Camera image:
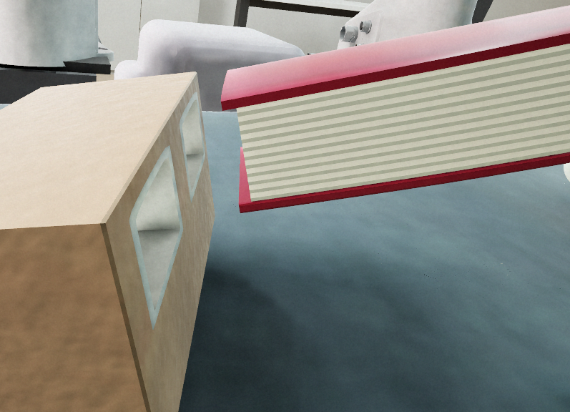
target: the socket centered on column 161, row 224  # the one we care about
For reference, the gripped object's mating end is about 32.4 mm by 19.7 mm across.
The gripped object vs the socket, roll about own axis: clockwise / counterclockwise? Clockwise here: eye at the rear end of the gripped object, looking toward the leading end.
clockwise
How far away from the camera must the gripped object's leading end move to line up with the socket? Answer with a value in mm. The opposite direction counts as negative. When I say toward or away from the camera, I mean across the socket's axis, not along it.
16
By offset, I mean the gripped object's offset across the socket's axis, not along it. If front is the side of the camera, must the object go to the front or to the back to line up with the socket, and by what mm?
To the back, 16 mm.
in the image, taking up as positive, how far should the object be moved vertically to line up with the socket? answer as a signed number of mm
-18 mm
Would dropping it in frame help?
Yes
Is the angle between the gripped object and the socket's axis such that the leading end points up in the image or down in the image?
down
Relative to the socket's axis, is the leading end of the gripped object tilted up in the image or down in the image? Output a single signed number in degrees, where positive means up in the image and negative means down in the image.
-5
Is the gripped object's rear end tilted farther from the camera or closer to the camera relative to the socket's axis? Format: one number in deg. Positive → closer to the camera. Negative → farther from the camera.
-1
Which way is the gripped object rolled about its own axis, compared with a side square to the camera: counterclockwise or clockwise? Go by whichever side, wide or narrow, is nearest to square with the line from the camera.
counterclockwise
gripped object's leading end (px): [232, 131]
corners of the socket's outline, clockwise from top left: [167, 152], [180, 228], [154, 311], [134, 217]
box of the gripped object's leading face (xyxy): [219, 68, 240, 214]
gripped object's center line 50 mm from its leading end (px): [519, 84]
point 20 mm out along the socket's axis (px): [250, 219]
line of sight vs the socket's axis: 76 degrees
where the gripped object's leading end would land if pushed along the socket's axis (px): [135, 140]
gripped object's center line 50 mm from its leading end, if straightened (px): [524, 107]
